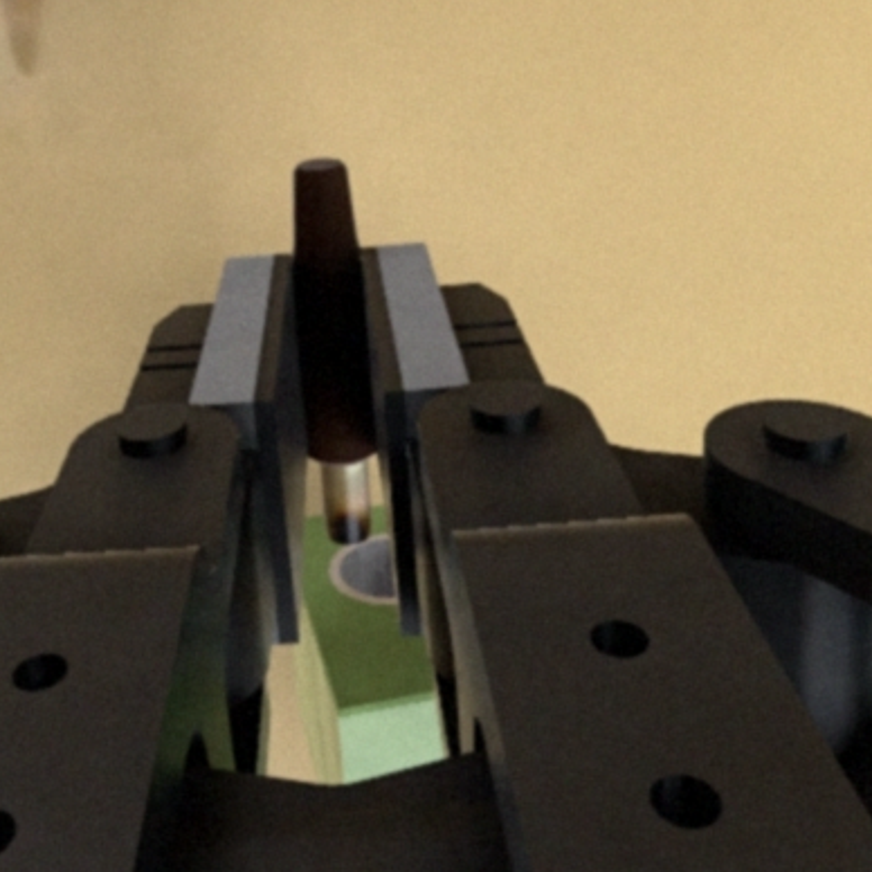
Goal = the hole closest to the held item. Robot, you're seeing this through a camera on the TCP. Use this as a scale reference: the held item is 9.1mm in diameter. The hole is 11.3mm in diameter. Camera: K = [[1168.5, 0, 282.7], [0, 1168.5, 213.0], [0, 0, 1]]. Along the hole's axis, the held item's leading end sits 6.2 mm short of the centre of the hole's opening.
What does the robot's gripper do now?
Shift the held item 4.1 mm to the right and 1.9 mm away from the viewer. Then slide it straight in.
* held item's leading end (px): (349, 532)
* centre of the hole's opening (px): (387, 567)
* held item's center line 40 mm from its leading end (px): (321, 194)
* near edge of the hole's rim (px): (390, 597)
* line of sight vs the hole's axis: 55°
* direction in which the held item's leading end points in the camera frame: [0.09, 0.95, 0.30]
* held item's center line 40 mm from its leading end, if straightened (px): (321, 194)
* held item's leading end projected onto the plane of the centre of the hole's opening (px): (352, 579)
